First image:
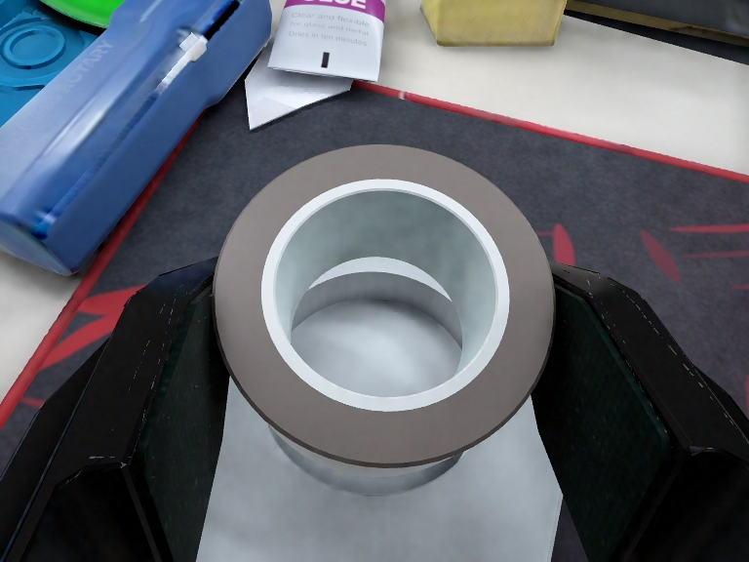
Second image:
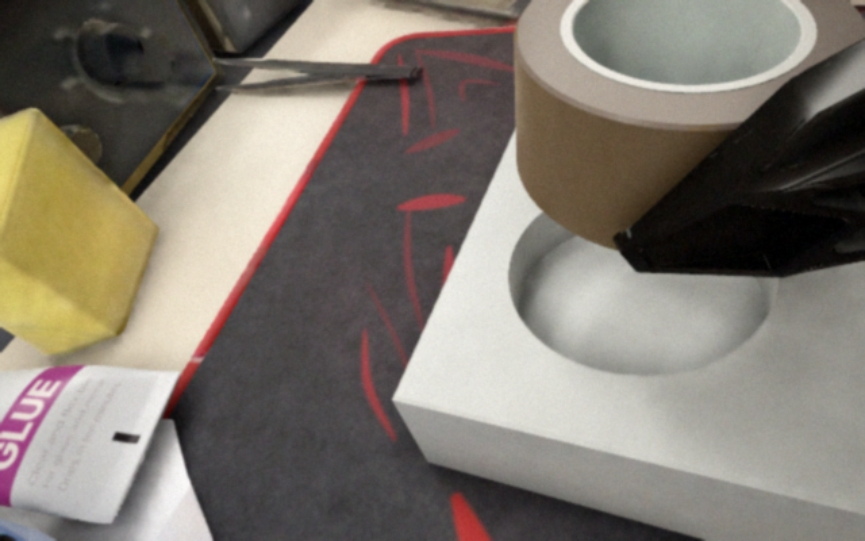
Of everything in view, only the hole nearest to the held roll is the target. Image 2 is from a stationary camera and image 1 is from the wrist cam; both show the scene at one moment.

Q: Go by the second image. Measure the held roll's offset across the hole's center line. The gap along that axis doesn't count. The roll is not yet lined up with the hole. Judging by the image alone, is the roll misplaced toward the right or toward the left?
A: Toward the right
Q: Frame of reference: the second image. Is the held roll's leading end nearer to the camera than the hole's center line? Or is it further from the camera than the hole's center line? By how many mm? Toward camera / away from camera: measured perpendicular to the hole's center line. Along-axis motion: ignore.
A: 0.5 mm nearer
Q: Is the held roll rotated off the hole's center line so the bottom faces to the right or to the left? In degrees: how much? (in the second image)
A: 7 deg left
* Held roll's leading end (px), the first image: (377, 335)
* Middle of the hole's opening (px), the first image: (374, 371)
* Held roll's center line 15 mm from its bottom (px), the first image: (382, 308)
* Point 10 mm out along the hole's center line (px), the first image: (377, 355)
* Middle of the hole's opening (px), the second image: (634, 265)
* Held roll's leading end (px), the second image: (657, 156)
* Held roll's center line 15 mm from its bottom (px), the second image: (671, 81)
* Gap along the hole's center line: 29.9 mm
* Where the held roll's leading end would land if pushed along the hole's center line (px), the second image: (654, 266)
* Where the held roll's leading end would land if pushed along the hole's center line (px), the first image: (369, 387)
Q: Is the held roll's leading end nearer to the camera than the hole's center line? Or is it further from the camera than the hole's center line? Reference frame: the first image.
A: Nearer
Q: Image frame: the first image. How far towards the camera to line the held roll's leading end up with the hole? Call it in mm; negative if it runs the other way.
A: -4.0
